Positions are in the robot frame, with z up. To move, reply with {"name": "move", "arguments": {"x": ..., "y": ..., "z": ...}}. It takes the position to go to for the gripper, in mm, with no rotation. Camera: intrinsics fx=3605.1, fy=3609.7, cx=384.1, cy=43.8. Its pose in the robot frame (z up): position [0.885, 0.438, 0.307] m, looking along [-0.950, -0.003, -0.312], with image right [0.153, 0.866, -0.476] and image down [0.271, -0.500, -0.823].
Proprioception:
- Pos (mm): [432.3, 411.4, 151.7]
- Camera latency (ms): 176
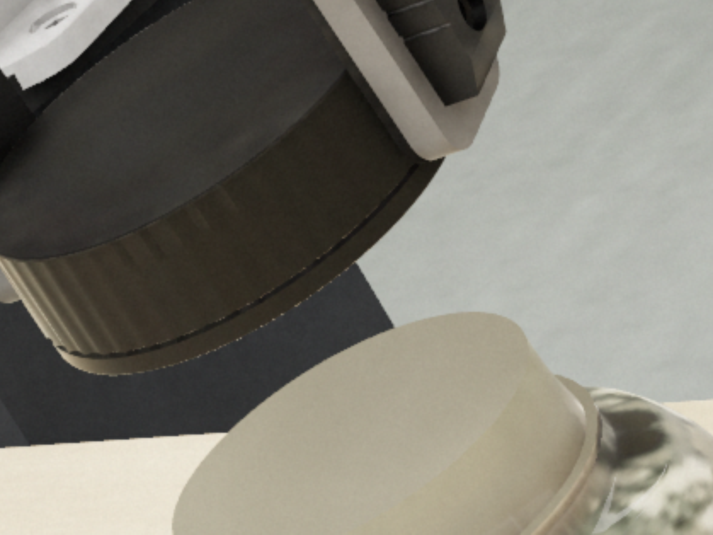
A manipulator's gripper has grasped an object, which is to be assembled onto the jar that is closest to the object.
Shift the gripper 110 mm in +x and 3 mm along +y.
{"name": "move", "arguments": {"x": 542.3, "y": 414.4, "z": 151.7}}
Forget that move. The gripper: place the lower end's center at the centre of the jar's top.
{"name": "move", "arguments": {"x": 433.3, "y": 406.8, "z": 118.1}}
